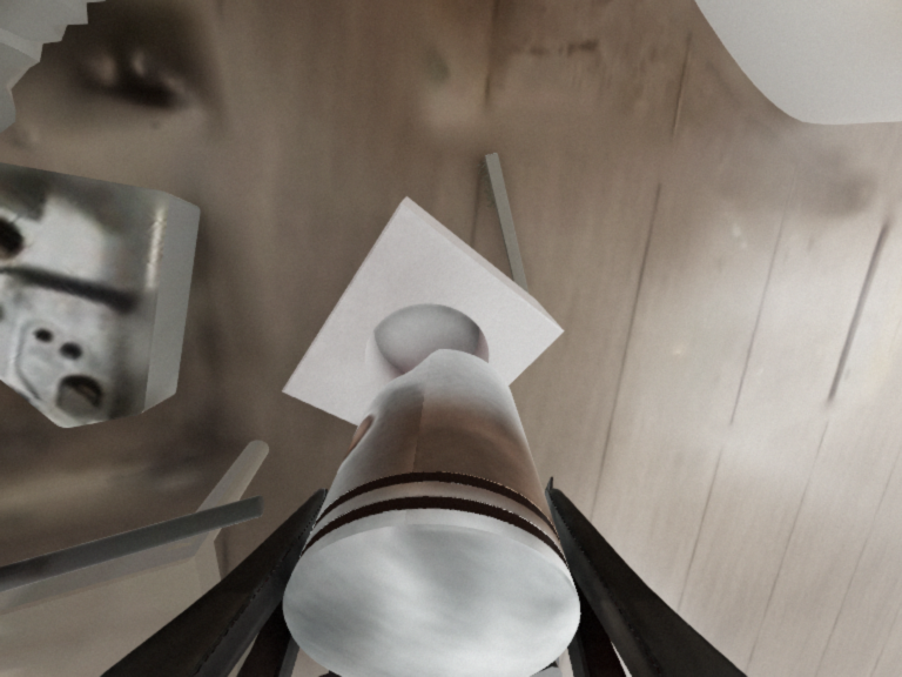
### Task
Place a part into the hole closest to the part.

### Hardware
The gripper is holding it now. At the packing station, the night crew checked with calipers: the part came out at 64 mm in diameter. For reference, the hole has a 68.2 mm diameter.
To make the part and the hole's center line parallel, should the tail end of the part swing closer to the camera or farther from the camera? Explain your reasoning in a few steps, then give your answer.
If it were straight, the part would be seen about 43° from end-on
It's seen about 37° from end-on
Its tail end leans 43 - 37 = 6° closer to the camera, so its leading end points farther from the camera
So: Farther
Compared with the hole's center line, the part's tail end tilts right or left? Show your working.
Leading end at [442, 413]
50 mm back along its center line: [437, 518]
If it were straight, that would be at [450, 529]
The difference has a component of 13.3 px left
At about 3.35 px/mm, that's 13.3 / 3.35 = 4.0 mm
Its tail end leans asin(4.0 / 50) = 5° that way, so its leading end points right
So: Left
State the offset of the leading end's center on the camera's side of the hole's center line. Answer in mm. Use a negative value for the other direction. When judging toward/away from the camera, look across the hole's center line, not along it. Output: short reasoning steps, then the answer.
Leading end at [442, 413], hole at [428, 361]
Gap along the axis ≈ 37.3 mm
Pushed straight in, it lands at [439, 367]
Its miss has a component of 6.4 px farther from the camera
Scale that way ≈ 1.5 px/mm
Offset = 6.4 / 1.5 = 4.3 mm
So: -4.3
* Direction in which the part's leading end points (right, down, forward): [0.01, -0.38, 0.92]
